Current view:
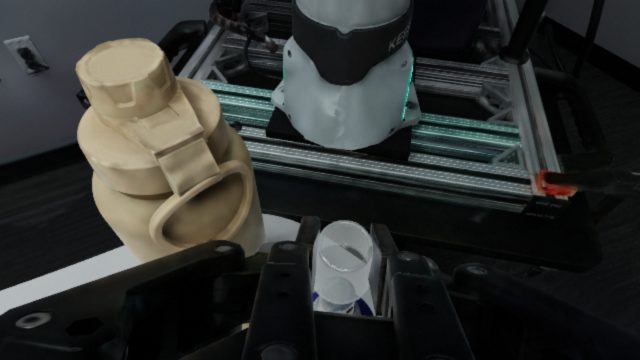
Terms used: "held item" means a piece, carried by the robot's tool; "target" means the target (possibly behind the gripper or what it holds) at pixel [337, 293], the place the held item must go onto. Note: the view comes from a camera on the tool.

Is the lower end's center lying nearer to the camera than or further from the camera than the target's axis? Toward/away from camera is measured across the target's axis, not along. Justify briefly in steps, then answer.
Lower end at [340, 272], target at [337, 293]
Gap along the axis ≈ 18.3 mm
Pushed straight on, it lands at [338, 289]
Its miss has a component of 3.8 px further from the camera
Scale that way ≈ 2.0 px/mm
Offset = 3.8 / 2.0 = 1.9 mm
Answer: further
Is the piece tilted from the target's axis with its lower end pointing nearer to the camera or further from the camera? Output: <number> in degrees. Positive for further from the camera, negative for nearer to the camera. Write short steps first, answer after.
If it were straight, the piece would be seen about 25° from end-on
It's seen about 18° from end-on
Its back end leans 25 - 18 = 7° nearer to the camera, so its lower end points further from the camera
Answer: +7
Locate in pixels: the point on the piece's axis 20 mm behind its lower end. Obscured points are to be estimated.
[343, 257]
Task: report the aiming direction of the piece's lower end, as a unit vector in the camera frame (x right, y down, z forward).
[-0.01, 0.52, 0.85]
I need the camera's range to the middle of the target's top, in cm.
18.8 cm
